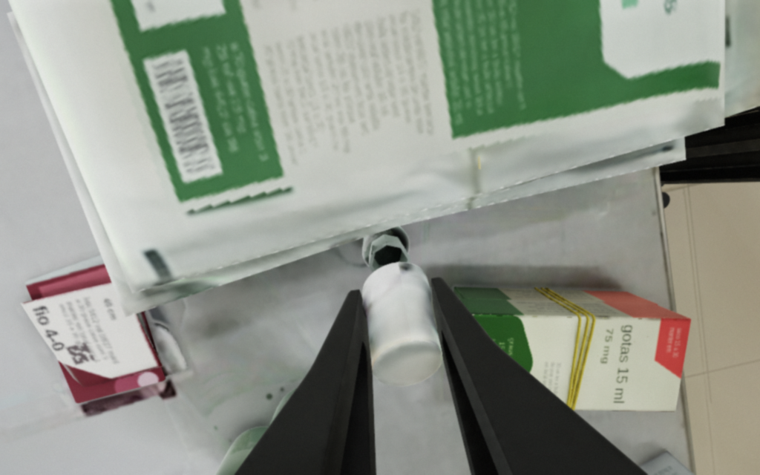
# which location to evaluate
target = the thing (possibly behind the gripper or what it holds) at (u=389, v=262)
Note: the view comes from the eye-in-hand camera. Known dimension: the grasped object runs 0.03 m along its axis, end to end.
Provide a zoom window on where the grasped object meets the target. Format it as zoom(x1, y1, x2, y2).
zoom(320, 220, 490, 390)
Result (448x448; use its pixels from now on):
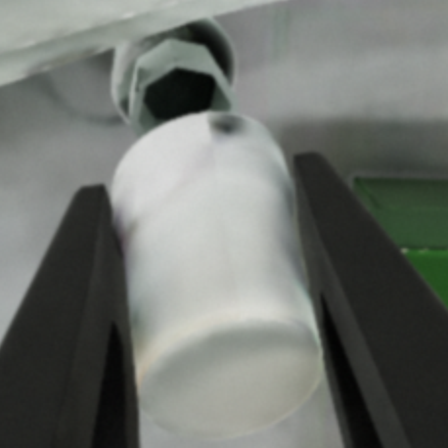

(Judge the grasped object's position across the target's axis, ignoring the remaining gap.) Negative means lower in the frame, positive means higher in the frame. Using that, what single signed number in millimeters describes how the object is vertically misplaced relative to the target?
-2.0 mm

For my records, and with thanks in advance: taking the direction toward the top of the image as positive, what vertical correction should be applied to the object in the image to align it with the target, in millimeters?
+2.0 mm

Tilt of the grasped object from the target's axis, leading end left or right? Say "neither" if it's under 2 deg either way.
left

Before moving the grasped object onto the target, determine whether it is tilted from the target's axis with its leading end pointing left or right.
left

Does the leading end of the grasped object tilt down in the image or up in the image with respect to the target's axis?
up

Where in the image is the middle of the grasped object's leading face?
[196, 178]

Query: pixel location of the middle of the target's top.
[184, 113]

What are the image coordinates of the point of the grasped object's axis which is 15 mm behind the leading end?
[211, 269]

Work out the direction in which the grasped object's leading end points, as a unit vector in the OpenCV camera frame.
[-0.07, -0.53, 0.84]

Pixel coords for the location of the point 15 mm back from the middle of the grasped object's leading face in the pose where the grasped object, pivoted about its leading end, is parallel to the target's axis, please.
[205, 219]

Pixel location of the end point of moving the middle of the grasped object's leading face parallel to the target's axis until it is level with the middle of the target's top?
[185, 126]
